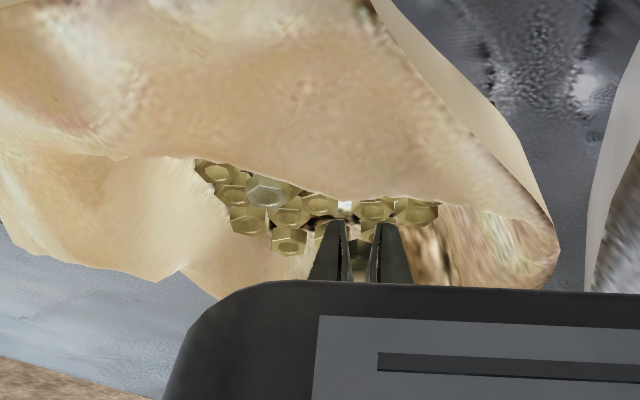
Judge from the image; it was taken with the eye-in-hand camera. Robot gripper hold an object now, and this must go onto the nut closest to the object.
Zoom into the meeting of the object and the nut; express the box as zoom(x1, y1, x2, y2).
zoom(280, 150, 470, 340)
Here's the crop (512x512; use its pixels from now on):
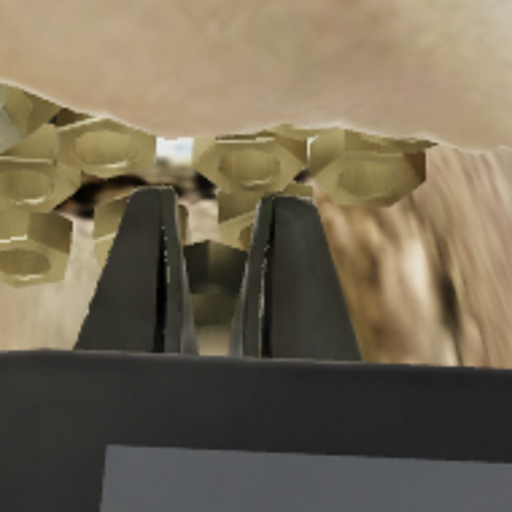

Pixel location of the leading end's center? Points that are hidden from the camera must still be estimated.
(208, 267)

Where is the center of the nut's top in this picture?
(105, 150)

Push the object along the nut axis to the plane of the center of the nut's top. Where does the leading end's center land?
(210, 172)

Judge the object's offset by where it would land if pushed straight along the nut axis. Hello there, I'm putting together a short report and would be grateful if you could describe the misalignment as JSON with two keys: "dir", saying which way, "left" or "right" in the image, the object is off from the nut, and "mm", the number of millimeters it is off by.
{"dir": "right", "mm": 8.4}

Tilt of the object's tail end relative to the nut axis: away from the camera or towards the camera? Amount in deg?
0 deg

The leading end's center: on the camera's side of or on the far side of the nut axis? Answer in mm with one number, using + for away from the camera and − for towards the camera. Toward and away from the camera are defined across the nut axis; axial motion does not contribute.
2.6

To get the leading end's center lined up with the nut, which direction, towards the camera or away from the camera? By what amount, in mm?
2.6 mm towards

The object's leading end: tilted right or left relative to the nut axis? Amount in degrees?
0 deg
